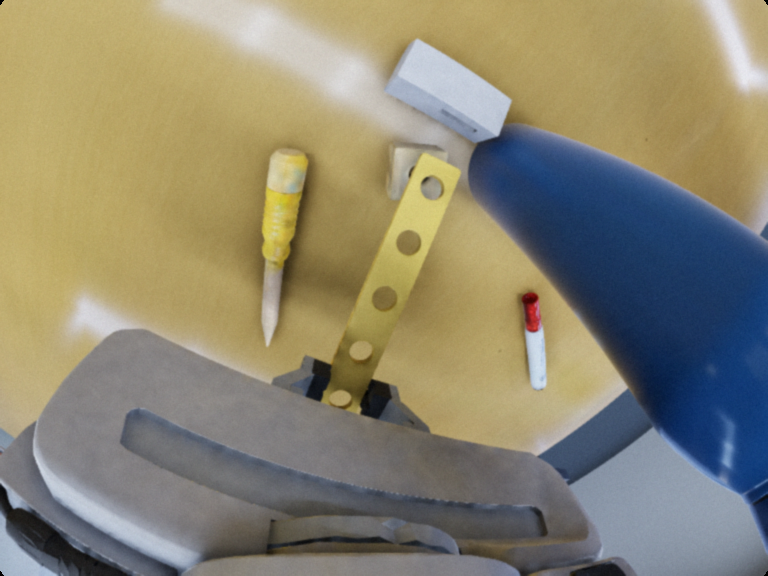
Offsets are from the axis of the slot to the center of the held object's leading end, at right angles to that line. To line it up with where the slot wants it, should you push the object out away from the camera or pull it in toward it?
Push out
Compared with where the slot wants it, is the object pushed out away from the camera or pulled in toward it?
Pulled in
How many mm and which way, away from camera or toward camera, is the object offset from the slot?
6 mm toward the camera.
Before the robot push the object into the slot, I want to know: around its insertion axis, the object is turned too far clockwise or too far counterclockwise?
Too far counterclockwise
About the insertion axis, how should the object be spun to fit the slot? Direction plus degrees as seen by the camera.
CW 6.5°
